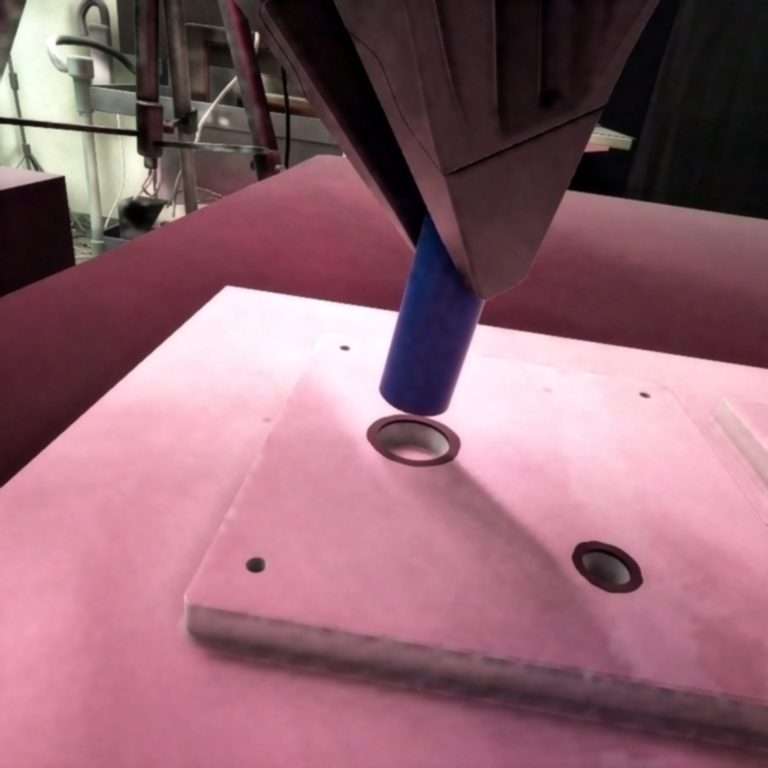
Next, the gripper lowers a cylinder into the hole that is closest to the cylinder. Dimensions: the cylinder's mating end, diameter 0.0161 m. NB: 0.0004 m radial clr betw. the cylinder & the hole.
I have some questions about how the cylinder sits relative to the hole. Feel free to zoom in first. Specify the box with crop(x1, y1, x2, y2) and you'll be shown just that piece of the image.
crop(250, 230, 580, 560)
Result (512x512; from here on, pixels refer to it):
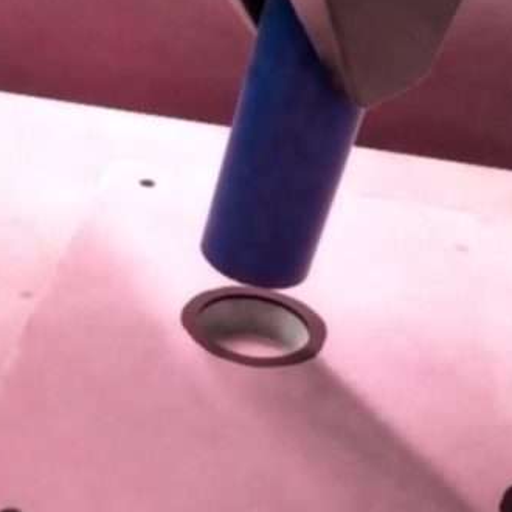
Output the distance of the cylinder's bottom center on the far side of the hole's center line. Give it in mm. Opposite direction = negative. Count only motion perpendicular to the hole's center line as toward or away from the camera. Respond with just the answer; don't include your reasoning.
-2.2
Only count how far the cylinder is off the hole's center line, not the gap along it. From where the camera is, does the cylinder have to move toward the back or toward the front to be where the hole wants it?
back
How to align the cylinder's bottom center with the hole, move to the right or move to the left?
right
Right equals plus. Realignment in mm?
1.6 mm
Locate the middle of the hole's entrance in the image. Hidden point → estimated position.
(253, 324)
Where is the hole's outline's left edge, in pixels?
(197, 314)
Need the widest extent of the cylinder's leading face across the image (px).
113 px
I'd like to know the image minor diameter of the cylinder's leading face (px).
56 px
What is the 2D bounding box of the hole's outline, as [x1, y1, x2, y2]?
[197, 294, 310, 357]
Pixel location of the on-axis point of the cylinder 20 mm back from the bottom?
(292, 133)
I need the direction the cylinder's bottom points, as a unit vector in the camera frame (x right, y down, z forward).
[-0.23, 0.84, 0.49]
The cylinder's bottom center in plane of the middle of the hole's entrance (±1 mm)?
no
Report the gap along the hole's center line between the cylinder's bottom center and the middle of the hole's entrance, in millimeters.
12.1 mm
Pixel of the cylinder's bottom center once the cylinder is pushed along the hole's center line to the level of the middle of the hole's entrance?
(242, 329)
